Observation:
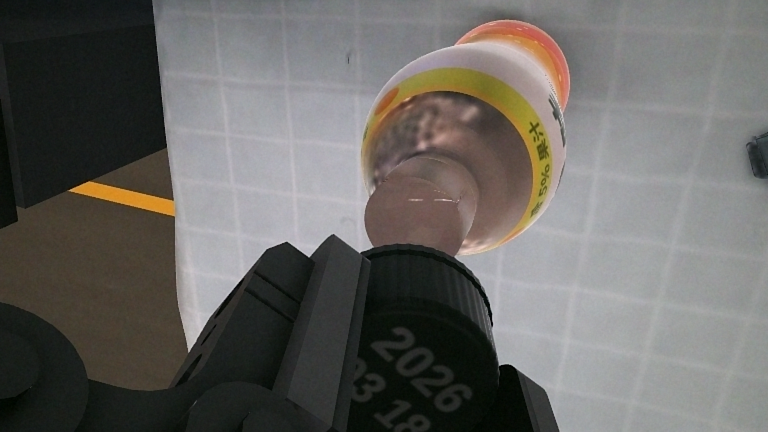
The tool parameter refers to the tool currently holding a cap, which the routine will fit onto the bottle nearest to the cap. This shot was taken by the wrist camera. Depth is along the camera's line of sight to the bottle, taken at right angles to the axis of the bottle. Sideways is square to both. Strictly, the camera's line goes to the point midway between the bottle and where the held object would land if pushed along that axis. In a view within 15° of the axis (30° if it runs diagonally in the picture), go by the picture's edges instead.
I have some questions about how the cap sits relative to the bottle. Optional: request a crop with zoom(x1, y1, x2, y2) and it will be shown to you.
zoom(250, 92, 590, 432)
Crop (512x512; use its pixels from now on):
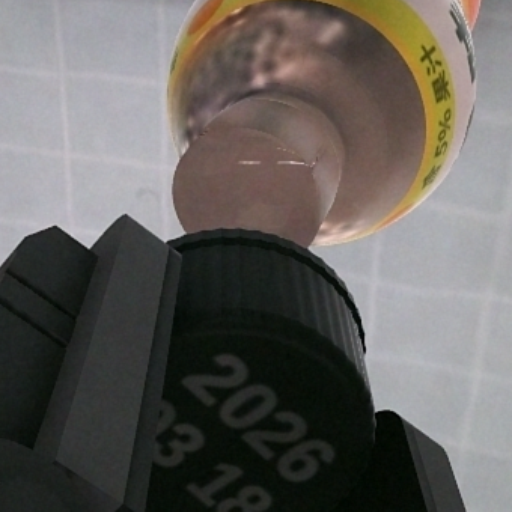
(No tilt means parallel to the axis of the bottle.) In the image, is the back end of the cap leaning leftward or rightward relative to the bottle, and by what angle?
Rightward, 14.6°
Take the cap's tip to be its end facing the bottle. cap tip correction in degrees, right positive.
14.6
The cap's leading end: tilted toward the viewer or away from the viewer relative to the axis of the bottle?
Away
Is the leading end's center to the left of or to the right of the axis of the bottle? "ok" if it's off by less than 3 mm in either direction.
Right
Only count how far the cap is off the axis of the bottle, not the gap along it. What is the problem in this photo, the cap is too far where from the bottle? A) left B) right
B
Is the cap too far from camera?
No
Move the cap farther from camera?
Yes
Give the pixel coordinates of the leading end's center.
[230, 343]
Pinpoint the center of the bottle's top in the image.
[245, 201]
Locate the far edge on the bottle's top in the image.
[212, 258]
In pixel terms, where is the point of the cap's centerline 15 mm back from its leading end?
[229, 429]
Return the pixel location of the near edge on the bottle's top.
[281, 138]
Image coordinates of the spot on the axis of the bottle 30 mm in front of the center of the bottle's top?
[181, 295]
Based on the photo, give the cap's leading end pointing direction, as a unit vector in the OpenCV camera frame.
[0.04, -0.41, 0.91]
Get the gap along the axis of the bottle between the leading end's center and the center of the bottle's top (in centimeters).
3.88 cm
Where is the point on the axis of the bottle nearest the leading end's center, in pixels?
[156, 332]
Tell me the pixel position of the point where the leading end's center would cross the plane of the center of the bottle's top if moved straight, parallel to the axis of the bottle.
[301, 207]
